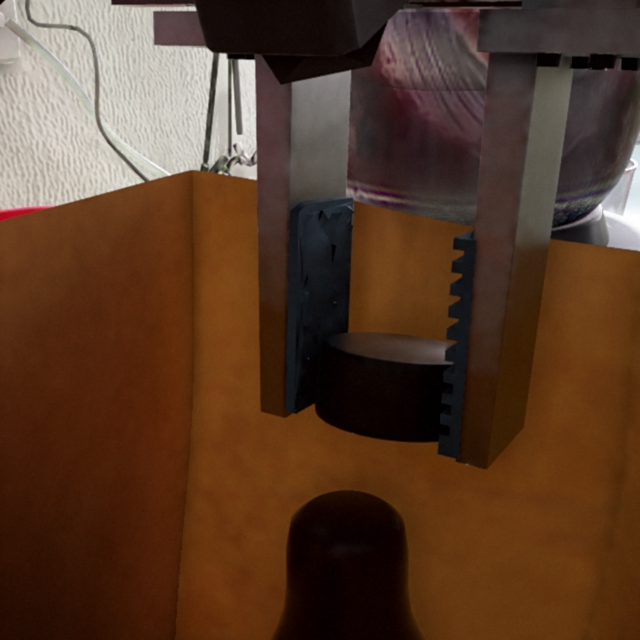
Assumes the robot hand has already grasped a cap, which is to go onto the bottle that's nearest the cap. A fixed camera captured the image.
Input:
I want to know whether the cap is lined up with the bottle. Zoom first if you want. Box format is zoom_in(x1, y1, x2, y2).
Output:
zoom_in(210, 280, 570, 640)
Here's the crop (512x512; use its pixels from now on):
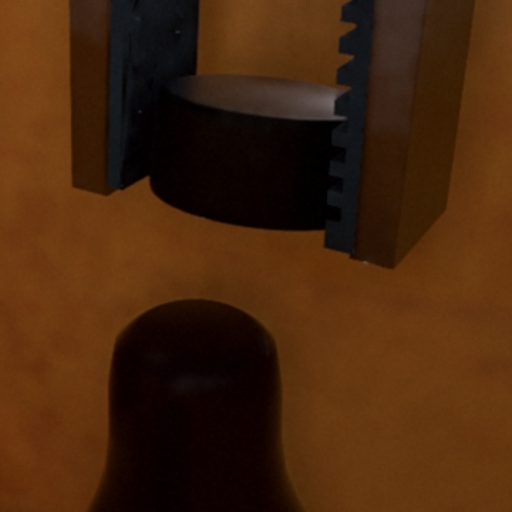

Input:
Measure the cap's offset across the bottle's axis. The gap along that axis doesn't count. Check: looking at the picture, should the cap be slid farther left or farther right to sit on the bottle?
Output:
Farther left

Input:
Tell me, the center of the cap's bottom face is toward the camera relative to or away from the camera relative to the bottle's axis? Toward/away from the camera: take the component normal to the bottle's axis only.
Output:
toward

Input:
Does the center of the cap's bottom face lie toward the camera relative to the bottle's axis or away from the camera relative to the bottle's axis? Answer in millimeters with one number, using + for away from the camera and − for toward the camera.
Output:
-3.8

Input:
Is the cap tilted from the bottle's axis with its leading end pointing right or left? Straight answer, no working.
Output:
left

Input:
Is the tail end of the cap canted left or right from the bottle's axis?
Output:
right

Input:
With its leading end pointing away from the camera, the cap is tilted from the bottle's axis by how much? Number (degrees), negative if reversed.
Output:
-12

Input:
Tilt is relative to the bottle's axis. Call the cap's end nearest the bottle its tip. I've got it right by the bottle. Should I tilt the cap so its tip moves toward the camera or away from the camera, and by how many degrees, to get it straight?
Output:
Tip away from the camera, 12°
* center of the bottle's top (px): (194, 331)
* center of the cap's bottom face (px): (258, 197)
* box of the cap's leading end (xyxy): [148, 167, 369, 232]
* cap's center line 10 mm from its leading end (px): (265, 129)
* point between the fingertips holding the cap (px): (257, 191)
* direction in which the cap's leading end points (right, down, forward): [-0.09, 0.98, 0.17]

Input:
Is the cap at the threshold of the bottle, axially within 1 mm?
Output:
no
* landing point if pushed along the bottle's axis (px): (256, 346)
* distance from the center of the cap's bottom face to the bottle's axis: 10.1 mm
